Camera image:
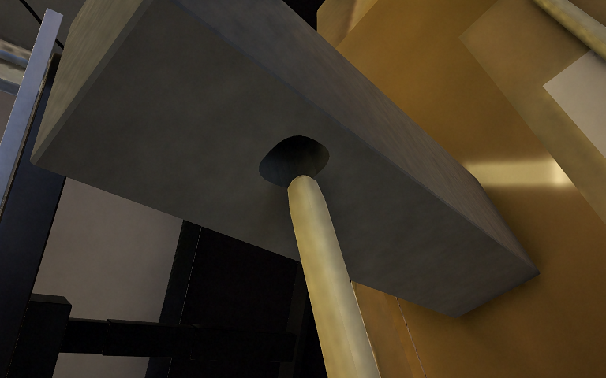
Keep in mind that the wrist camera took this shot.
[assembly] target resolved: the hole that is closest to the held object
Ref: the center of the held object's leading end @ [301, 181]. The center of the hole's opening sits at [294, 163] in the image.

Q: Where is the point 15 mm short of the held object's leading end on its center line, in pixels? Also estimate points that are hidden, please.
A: [337, 315]
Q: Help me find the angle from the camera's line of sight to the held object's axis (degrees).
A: 56°
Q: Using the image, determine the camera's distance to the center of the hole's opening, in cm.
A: 5.0 cm
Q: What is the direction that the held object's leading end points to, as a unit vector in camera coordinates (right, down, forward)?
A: [-0.22, -0.81, 0.54]
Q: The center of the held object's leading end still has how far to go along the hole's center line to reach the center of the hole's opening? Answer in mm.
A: 5 mm
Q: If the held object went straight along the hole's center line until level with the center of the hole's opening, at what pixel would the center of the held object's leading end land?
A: [292, 153]
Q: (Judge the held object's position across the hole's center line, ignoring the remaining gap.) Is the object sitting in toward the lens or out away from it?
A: in
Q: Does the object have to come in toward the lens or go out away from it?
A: out
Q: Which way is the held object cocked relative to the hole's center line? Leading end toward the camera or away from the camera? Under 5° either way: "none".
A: toward
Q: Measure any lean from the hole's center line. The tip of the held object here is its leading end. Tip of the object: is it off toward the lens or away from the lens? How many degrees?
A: Toward the lens, 7°
